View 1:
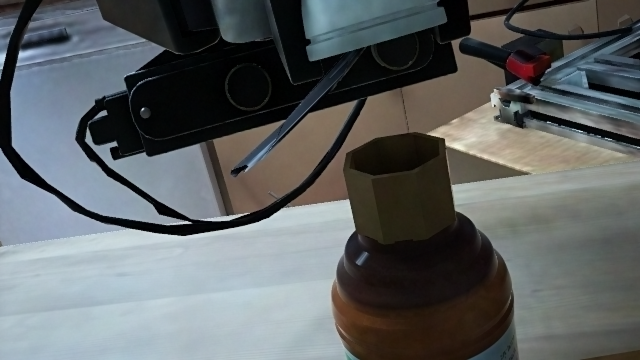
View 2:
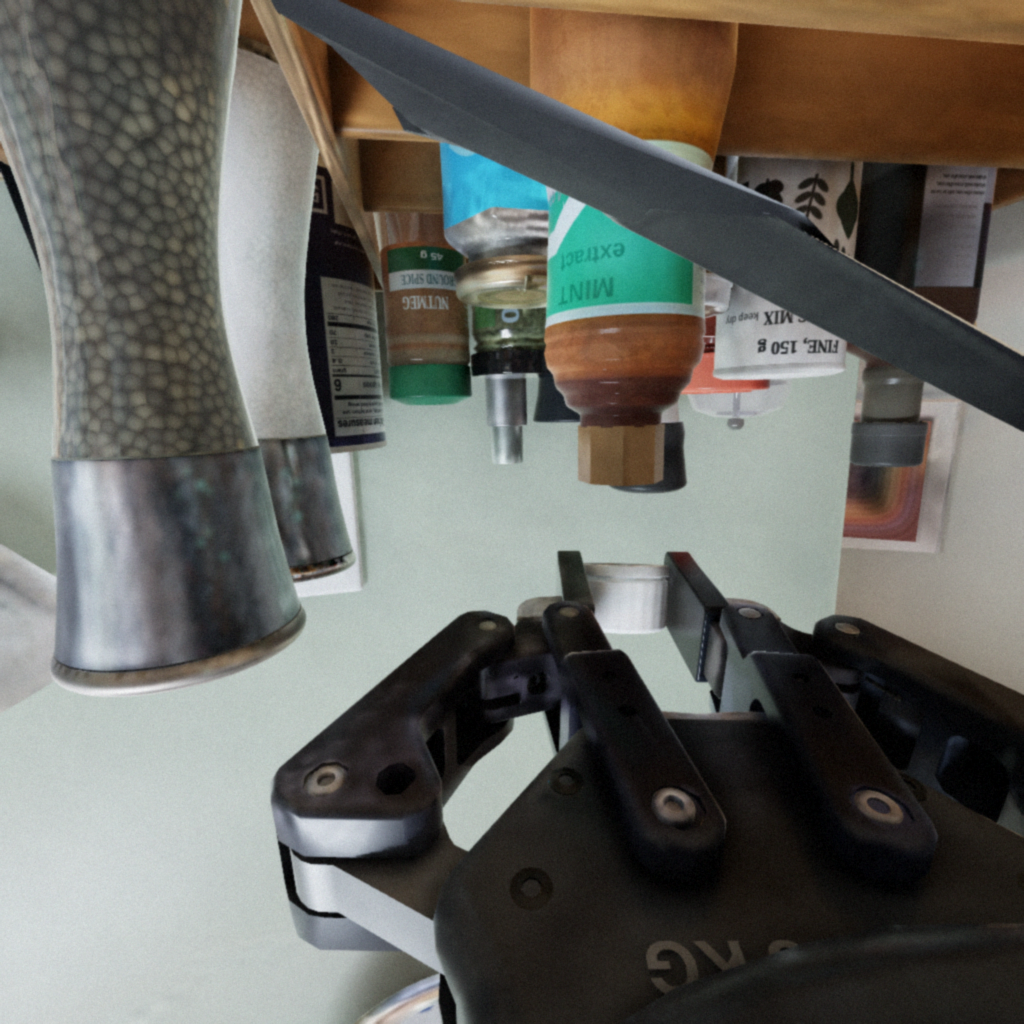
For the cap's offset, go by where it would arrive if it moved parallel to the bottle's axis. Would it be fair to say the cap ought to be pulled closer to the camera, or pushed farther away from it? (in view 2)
pulled

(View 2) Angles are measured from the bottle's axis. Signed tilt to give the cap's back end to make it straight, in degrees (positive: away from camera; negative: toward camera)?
+15°

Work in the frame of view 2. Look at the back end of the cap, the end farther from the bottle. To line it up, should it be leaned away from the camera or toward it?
Away

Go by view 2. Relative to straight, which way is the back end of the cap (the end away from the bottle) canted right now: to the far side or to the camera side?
Camera side
